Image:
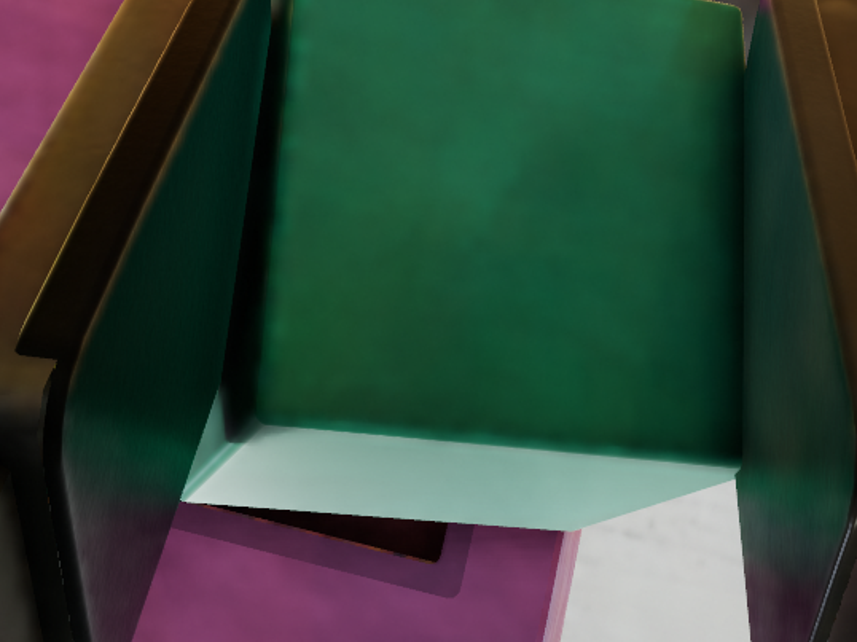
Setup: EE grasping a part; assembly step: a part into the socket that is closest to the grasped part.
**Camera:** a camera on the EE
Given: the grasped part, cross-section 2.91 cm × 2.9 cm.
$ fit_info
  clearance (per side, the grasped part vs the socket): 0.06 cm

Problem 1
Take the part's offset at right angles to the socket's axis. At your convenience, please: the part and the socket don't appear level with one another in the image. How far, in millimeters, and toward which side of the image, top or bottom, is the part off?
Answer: Toward the bottom, 0.9 mm
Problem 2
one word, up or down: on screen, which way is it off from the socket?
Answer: down
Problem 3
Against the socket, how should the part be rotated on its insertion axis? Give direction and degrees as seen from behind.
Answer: Clockwise 11°
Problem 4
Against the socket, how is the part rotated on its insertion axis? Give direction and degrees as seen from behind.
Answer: Anticlockwise 11°
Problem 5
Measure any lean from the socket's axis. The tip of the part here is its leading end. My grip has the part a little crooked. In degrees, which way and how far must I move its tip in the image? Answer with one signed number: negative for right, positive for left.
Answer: -25°
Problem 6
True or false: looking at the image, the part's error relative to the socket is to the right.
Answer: True
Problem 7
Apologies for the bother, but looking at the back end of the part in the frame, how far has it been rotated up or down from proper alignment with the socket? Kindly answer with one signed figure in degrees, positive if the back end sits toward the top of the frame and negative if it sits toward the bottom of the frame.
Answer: +4°
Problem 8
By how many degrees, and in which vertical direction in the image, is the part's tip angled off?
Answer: 4° down
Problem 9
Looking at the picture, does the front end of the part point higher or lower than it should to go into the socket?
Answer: lower
